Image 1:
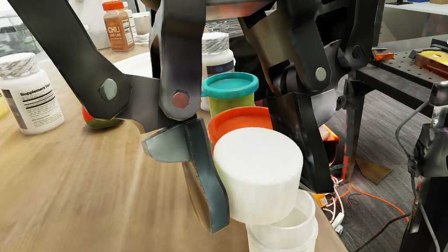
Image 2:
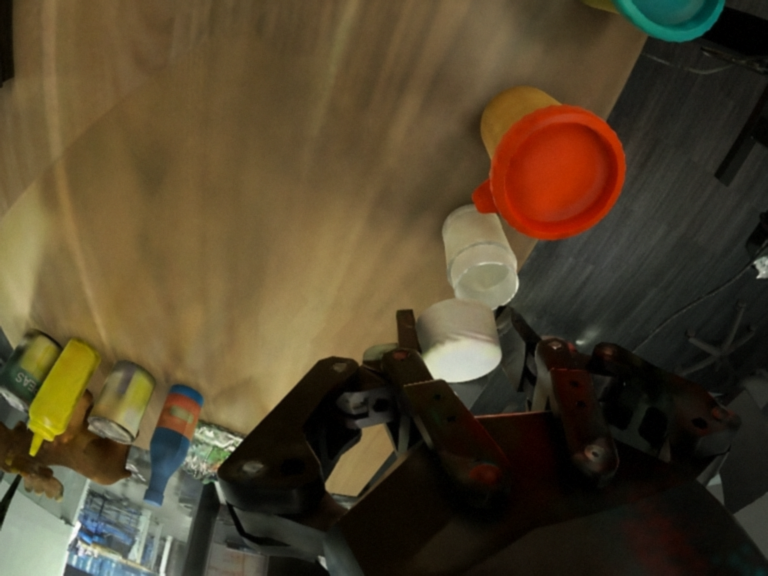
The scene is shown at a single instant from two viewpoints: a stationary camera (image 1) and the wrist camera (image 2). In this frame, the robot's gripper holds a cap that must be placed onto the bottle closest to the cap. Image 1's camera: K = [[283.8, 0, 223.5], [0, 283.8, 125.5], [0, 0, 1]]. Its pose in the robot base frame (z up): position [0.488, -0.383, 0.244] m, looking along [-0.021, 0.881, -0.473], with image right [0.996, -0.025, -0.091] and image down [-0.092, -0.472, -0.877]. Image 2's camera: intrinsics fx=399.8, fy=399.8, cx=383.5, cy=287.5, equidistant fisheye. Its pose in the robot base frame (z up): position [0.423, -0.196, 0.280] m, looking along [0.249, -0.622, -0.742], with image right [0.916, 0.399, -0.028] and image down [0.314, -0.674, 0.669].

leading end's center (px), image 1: (253, 190)
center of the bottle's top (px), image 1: (281, 203)
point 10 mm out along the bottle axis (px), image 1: (281, 186)
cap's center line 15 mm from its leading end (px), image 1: (256, 161)
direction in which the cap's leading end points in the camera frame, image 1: [-0.02, 0.83, 0.55]
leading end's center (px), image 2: (455, 322)
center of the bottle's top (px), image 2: (486, 288)
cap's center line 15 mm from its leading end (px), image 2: (460, 353)
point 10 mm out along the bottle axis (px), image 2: (490, 303)
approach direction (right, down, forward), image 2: [0.03, -0.67, 0.74]
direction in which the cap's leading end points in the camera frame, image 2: [-0.03, -0.76, 0.65]
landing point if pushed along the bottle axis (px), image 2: (451, 293)
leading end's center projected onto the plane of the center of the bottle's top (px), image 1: (255, 222)
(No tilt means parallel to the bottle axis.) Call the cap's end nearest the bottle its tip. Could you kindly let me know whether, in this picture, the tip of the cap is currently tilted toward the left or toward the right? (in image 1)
The tip is tilted toward the left.
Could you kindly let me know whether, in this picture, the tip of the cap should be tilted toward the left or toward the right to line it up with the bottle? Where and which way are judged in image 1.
The tip should be tilted toward the right.
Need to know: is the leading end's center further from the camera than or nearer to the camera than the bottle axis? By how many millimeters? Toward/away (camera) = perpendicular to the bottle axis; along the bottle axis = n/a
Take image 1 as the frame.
11.5 mm nearer
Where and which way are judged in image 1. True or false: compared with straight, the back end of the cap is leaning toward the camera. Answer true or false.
true
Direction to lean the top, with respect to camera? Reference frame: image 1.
Away from the camera.
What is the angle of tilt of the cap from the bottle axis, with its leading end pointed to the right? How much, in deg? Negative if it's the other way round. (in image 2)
-1.2
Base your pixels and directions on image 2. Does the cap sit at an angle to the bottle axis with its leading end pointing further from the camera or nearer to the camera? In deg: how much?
7.8° nearer
